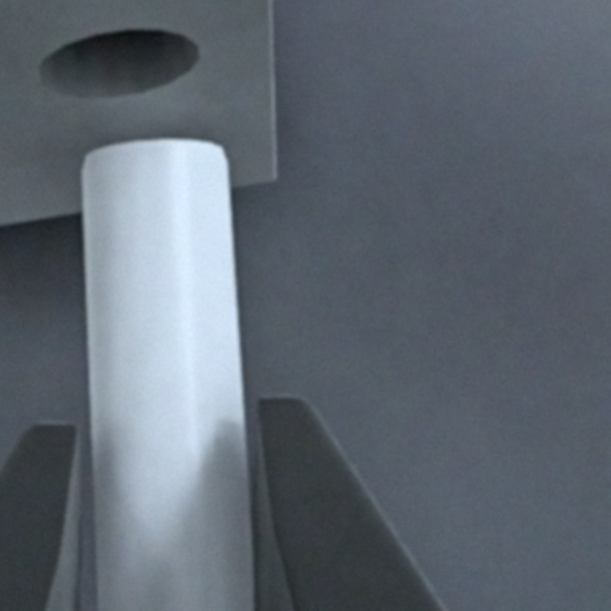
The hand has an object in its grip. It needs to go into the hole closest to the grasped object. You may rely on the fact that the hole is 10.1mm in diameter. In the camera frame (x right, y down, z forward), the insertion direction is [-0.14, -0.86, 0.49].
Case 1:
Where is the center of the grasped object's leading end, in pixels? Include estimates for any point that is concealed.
[154, 154]
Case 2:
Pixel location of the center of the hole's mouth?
[118, 64]
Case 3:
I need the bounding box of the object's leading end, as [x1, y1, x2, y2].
[81, 138, 226, 168]
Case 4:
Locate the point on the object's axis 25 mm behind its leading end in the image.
[175, 562]
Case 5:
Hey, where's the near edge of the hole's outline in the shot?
[113, 30]
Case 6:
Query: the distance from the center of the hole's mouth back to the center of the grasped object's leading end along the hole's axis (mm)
2.6 mm
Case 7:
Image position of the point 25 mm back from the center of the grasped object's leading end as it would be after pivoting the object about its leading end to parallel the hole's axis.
[214, 553]
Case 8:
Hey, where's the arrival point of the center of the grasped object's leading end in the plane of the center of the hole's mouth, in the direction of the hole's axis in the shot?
[148, 117]
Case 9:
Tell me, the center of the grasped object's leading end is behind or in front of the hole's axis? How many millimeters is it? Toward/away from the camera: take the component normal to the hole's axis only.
behind, 9.3 mm
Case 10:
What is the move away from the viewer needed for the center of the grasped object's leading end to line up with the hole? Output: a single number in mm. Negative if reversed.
-9.3
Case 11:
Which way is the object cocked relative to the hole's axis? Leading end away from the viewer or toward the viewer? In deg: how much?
toward, 9 degrees
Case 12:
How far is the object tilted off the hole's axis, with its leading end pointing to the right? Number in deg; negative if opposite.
6
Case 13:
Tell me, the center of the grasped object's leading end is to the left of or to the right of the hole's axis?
right
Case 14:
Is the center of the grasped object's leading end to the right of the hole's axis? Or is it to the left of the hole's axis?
right
